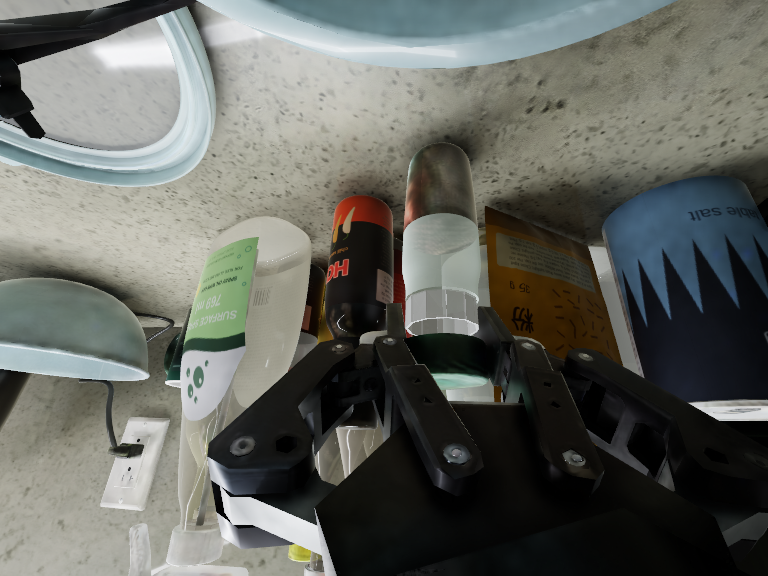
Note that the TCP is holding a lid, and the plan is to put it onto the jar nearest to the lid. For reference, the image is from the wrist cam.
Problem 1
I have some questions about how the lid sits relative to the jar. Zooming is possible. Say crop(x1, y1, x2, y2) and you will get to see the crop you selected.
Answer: crop(360, 260, 510, 410)
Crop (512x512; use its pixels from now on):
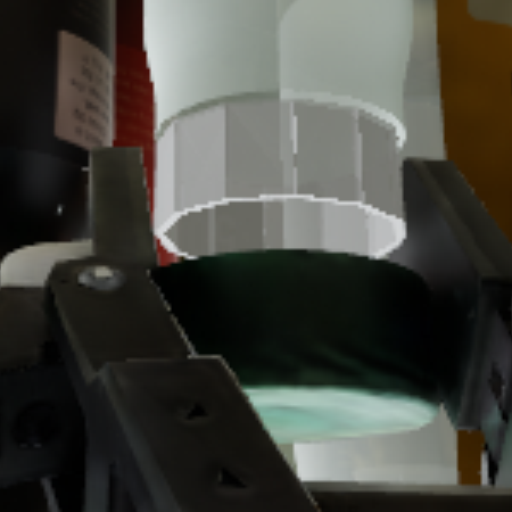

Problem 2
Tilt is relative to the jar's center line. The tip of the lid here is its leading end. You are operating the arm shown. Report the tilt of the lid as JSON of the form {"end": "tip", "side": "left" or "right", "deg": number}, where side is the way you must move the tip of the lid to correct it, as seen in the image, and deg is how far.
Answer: {"end": "tip", "side": "right", "deg": 2}

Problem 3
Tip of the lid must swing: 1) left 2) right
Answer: 2

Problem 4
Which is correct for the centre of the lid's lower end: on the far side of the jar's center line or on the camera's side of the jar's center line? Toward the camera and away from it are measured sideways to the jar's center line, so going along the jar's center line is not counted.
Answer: camera's side

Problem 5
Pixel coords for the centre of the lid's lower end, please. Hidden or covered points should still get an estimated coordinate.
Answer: x=275, y=293

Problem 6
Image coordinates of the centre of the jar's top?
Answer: x=279, y=236

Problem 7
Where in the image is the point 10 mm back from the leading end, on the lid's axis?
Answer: x=279, y=364

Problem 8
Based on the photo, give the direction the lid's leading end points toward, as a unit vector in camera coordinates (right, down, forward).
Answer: [0.02, -0.90, 0.43]

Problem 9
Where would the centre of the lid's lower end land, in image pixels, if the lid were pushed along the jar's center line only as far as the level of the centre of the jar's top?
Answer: x=274, y=229

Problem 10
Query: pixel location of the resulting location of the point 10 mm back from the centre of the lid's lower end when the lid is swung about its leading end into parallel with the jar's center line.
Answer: x=277, y=365
